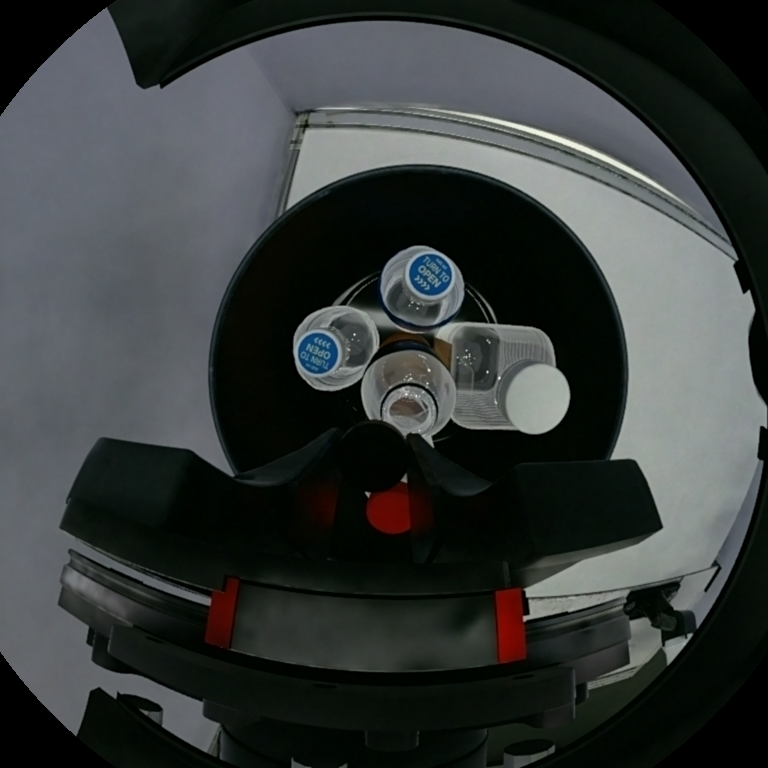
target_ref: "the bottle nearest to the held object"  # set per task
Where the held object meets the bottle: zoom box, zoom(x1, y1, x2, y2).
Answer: zoom(310, 350, 480, 520)
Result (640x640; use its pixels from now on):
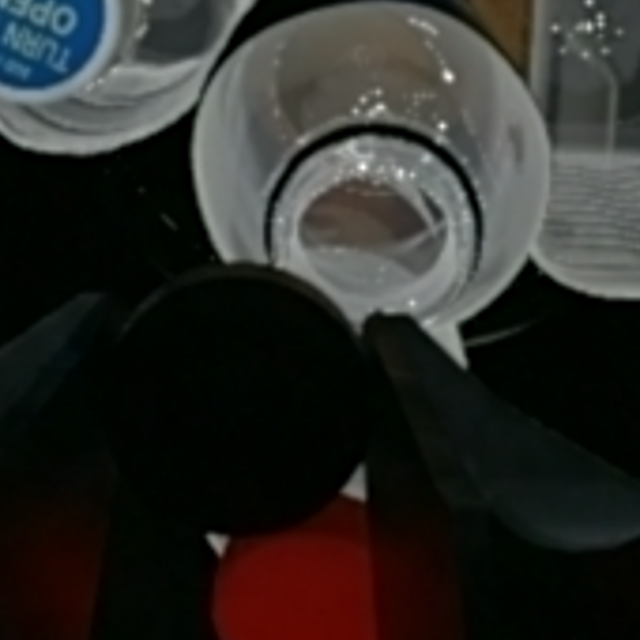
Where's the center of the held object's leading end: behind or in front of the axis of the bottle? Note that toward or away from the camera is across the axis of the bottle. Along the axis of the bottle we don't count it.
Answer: Behind
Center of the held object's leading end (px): (240, 387)
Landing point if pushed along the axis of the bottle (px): (255, 327)
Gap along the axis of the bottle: 20.9 mm
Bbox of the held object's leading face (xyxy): [111, 260, 369, 508]
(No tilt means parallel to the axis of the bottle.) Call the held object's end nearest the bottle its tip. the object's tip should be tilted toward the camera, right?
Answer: yes
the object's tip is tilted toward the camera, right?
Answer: no
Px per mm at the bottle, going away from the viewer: 7.4
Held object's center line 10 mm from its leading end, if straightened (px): (230, 422)
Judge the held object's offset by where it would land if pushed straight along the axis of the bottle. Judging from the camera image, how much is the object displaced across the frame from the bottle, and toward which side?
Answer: 14.0 mm toward the left
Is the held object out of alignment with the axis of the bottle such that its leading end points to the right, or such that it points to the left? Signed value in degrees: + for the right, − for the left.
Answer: -3
